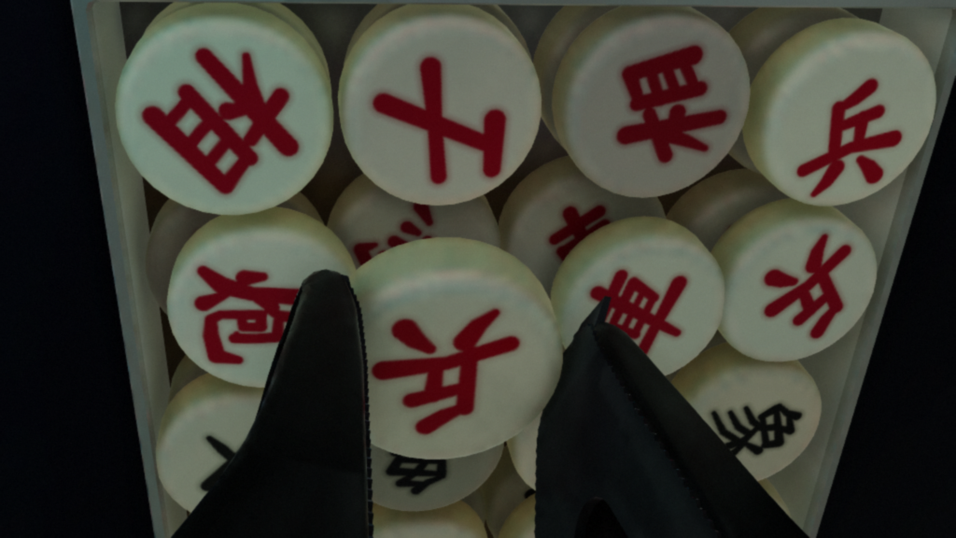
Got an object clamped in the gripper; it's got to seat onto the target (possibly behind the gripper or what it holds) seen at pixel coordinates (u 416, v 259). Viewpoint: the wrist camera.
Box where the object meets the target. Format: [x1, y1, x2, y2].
[180, 0, 680, 500]
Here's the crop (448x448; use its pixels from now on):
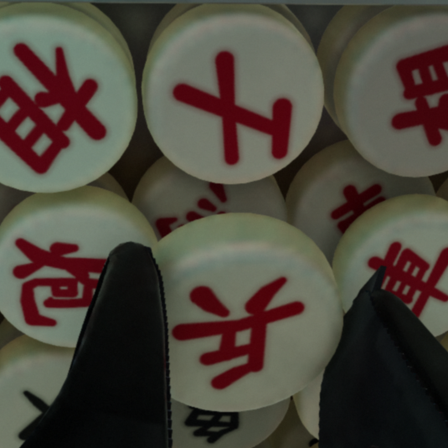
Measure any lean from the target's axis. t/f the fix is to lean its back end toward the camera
true
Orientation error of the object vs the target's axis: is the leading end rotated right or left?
right
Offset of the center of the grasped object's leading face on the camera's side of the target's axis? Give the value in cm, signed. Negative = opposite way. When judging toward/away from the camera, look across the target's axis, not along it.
0.8
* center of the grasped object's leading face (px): [231, 294]
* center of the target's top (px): [212, 232]
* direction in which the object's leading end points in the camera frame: [-0.12, -0.54, 0.83]
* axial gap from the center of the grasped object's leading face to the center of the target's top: 3.2 cm
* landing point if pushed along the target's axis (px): [204, 188]
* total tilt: 5°
